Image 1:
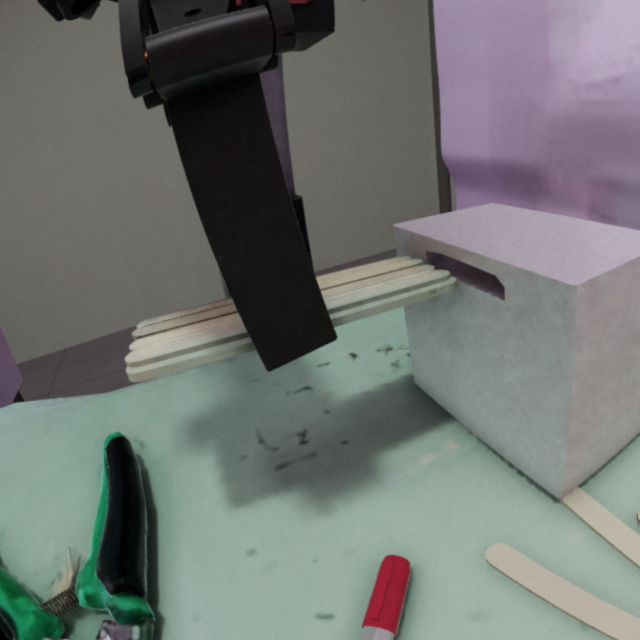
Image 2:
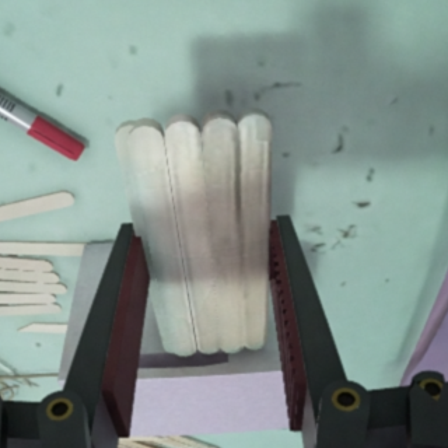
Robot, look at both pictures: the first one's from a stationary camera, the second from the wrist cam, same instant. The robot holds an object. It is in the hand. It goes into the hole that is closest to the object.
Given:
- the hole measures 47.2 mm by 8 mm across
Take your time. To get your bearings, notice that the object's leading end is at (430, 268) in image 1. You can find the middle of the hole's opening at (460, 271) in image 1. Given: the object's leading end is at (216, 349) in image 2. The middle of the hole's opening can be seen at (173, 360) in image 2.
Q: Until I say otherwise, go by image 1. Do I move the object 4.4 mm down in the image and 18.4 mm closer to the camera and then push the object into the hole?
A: Yes. It's already straight, so go ahead.
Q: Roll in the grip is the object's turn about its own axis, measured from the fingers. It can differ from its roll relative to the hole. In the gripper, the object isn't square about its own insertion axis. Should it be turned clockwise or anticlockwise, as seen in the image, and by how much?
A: clockwise, 2.6°
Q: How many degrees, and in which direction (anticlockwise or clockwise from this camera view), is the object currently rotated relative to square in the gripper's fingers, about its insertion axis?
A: 2.6°, anticlockwise
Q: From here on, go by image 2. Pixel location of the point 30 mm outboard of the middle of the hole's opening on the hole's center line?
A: (163, 318)
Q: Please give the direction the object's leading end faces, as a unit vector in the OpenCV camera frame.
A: [0.04, 0.71, 0.70]
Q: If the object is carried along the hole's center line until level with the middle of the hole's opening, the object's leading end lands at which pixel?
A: (216, 351)
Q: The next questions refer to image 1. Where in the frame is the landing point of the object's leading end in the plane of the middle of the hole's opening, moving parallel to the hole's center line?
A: (433, 267)
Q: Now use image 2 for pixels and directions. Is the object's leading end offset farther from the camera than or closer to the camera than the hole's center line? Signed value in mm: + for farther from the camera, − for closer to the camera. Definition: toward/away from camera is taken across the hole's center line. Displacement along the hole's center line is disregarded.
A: 0.4
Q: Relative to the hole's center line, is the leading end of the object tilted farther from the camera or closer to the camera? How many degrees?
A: 1.2 deg farther
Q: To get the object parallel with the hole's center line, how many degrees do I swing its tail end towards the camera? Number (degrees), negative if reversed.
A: -1.2
